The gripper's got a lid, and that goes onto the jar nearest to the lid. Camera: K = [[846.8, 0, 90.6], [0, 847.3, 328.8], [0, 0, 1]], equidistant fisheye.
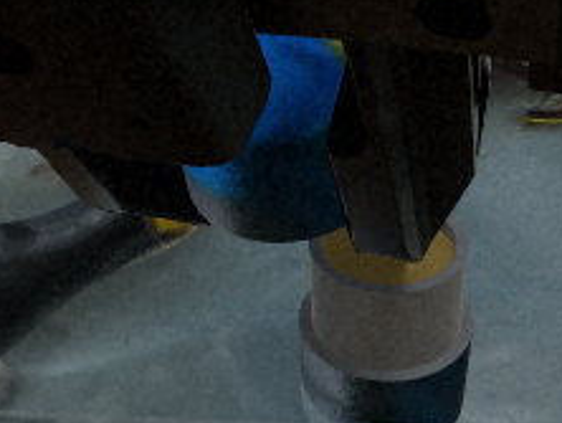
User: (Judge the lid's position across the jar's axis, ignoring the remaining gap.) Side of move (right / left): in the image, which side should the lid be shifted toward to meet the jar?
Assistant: Right
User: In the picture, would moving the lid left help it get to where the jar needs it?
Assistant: No
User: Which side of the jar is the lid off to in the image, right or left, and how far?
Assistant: Left, 16 mm
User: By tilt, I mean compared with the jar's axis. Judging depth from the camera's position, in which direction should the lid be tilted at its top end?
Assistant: Away from the camera's position
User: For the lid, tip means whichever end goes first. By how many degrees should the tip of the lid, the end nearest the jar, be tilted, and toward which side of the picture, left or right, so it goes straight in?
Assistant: 3° to the left
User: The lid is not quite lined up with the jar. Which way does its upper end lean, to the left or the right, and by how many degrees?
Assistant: To the left, 3°
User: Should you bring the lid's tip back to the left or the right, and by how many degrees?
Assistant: The left, 3°
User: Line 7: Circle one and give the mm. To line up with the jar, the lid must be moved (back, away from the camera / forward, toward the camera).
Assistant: Forward, toward the camera, 5 mm
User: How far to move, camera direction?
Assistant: 5 mm toward the camera.
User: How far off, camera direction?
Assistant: 5 mm too far from the camera.
